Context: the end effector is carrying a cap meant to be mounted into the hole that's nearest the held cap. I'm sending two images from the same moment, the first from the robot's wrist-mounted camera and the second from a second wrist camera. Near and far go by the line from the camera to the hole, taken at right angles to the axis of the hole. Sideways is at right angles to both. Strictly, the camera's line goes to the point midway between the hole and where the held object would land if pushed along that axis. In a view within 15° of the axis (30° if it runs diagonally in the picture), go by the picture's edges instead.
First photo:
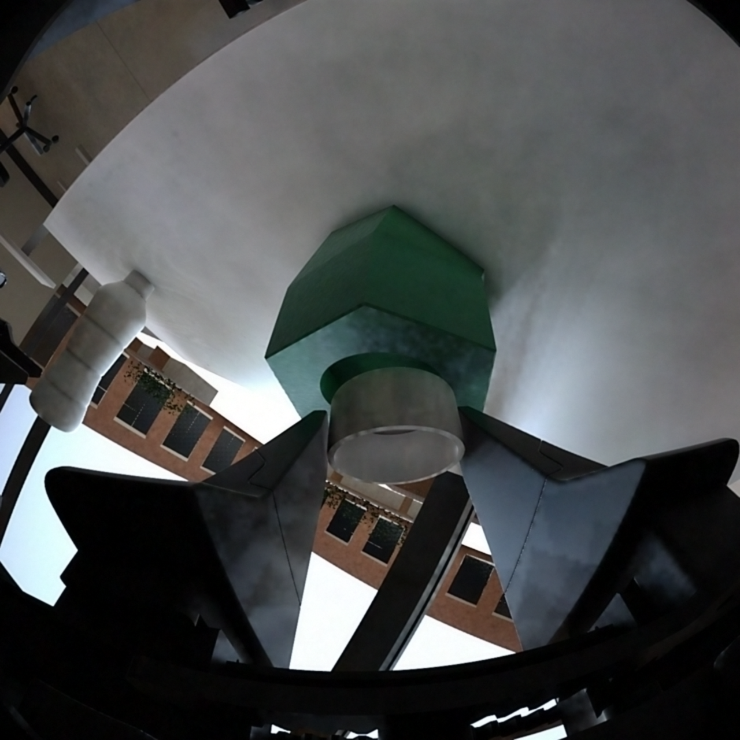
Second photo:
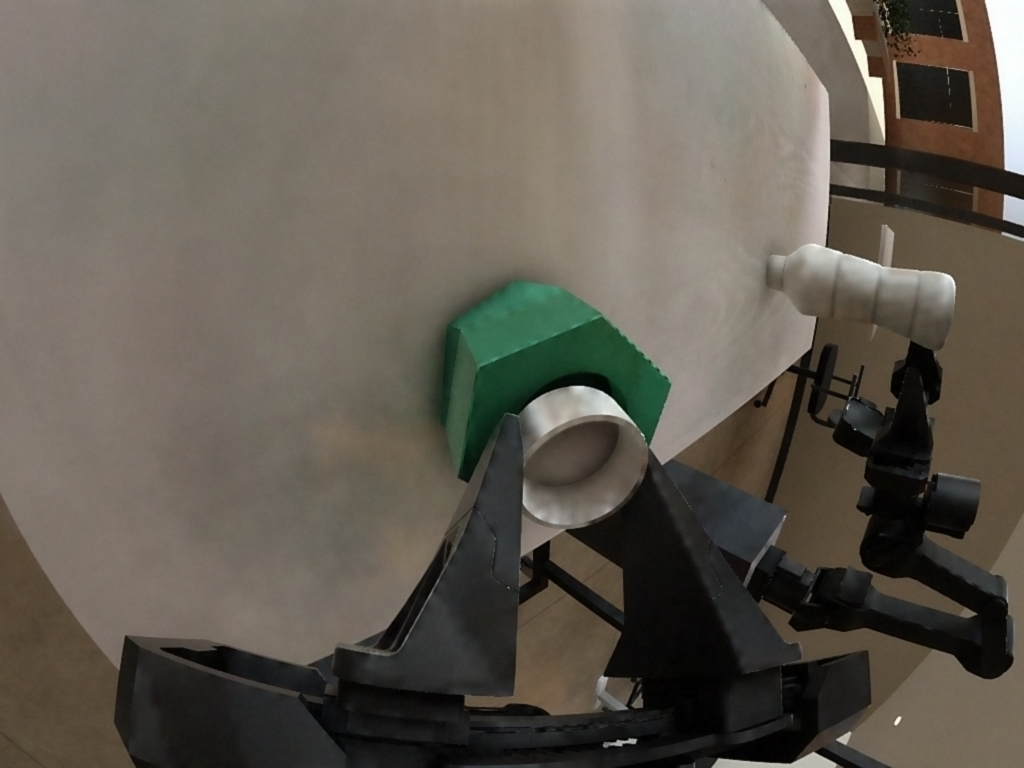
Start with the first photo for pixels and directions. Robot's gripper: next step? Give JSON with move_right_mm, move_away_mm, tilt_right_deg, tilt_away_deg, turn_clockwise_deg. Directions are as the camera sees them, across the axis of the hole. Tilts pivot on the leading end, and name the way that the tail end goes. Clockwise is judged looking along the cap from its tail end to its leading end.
{"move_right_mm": -3.4, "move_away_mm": 1.1, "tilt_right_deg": -5, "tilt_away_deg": 2, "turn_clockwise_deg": 0}
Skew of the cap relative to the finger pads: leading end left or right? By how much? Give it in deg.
Right, 0.9°
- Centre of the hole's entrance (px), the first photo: (382, 393)
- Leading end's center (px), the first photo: (393, 402)
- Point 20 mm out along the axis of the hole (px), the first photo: (378, 451)
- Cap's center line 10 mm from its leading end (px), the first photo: (394, 431)
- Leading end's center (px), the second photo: (564, 438)
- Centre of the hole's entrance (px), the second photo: (570, 430)
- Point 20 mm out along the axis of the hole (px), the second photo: (596, 466)
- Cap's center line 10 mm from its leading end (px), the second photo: (573, 457)
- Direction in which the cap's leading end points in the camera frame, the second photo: [-0.16, -0.43, 0.89]
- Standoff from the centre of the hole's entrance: 3.9 mm
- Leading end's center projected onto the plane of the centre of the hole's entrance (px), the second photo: (560, 432)
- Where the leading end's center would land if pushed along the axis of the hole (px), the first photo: (393, 392)
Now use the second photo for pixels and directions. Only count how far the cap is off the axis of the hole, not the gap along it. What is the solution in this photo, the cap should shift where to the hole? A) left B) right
B
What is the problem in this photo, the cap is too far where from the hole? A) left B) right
A
